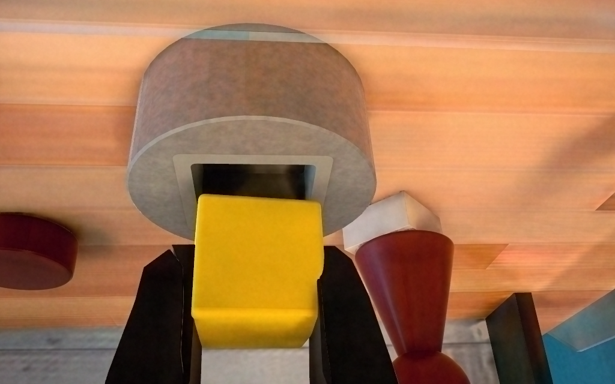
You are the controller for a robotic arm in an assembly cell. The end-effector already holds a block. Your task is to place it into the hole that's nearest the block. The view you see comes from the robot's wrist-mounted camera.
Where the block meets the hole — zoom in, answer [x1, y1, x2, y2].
[120, 60, 420, 360]
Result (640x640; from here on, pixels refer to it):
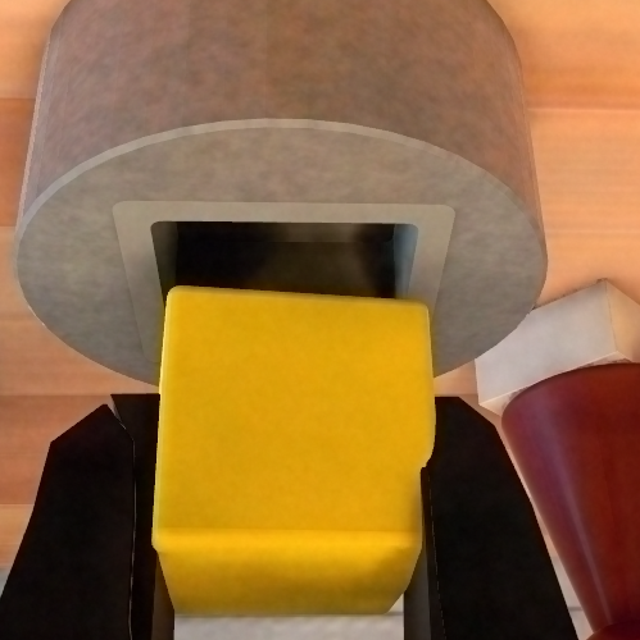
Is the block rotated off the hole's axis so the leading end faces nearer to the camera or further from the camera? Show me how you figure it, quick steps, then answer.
If it were straight, the block would be seen about 62° from end-on
It's seen about 63° from end-on
Its tail end leans 63 - 62 = 1° further from the camera, so its leading end points nearer to the camera
=> nearer
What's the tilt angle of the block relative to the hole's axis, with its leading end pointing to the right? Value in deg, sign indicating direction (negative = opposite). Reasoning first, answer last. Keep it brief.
Leading end at [285, 347]
20 mm back along its center line: [285, 504]
If it were straight, that would be at [284, 502]
The difference has a component of 0.8 px to the right
At about 8.82 px/mm, that's 0.8 / 8.82 = 0.1 mm
Its tail end leans asin(0.1 / 20) = 0° that way
=> 0
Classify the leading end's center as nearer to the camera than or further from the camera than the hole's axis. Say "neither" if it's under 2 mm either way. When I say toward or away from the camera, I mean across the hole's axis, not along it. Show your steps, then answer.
Leading end at [285, 347], hole at [285, 291]
Gap along the axis ≈ 6.3 mm
Pushed straight in, it lands at [285, 303]
Its miss has a component of 12.2 px further from the camera
Scale that way ≈ 4.11 px/mm
Offset = 12.2 / 4.11 = 3.0 mm
=> further
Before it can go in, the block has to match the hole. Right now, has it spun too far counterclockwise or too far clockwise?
clockwise
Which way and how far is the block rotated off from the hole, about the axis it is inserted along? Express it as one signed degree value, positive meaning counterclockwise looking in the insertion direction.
-7°
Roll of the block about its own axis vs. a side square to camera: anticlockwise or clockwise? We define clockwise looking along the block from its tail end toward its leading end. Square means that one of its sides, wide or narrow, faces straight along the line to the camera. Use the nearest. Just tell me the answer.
clockwise
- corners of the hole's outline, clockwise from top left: [149, 220], [420, 223], [397, 349], [171, 349]
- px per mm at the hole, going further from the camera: 4.2
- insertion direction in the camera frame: [-0.05, -0.85, 0.52]
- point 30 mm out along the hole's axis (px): [284, 524]
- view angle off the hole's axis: 59 degrees
